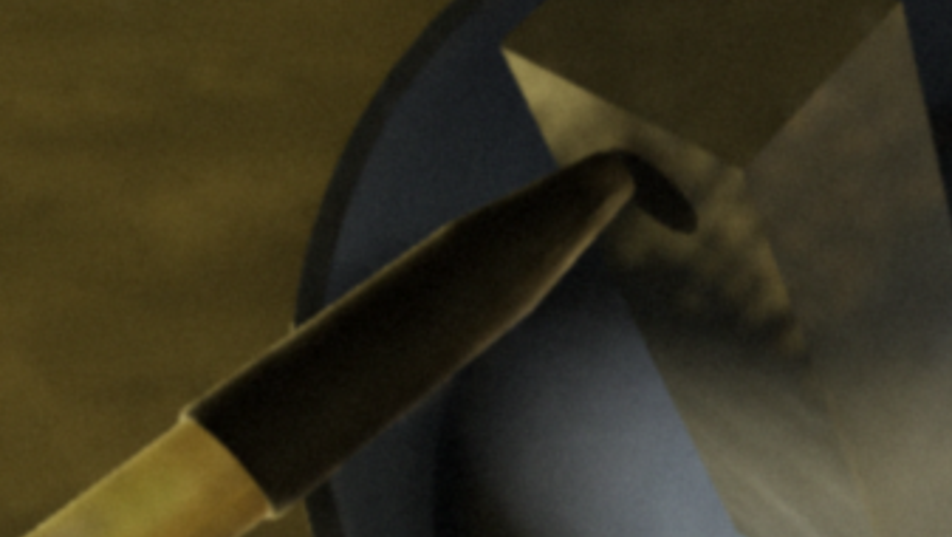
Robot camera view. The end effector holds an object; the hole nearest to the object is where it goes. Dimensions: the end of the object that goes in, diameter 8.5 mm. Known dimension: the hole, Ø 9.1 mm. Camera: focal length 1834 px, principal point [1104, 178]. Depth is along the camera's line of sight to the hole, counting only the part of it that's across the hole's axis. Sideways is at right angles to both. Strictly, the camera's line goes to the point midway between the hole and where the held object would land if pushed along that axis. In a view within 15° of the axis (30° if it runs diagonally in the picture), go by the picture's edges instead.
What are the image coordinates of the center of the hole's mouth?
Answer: [651, 191]
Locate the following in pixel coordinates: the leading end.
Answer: [617, 171]
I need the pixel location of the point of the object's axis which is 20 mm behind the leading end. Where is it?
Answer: [401, 334]
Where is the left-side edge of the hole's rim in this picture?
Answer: [606, 150]
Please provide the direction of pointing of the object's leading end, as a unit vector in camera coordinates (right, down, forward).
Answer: [0.59, -0.56, 0.58]
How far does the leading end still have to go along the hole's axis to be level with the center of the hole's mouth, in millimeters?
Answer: 1.5 mm
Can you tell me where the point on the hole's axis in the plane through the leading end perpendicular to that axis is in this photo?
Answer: [638, 204]
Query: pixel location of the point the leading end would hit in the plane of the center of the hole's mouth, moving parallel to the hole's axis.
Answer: [630, 158]
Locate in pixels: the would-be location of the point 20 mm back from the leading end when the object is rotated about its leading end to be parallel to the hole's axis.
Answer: [424, 366]
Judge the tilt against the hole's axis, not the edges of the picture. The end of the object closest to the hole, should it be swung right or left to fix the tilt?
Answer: It should be swung left.
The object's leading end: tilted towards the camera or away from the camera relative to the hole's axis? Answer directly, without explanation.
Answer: Away
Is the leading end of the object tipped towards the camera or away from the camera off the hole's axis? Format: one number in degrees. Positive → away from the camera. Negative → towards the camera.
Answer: 5
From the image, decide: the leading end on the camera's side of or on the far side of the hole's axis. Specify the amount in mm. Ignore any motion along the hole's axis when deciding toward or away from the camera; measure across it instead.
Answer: 2.3 mm to the camera's side
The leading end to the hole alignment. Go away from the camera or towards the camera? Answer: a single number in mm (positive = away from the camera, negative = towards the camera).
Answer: 2.3
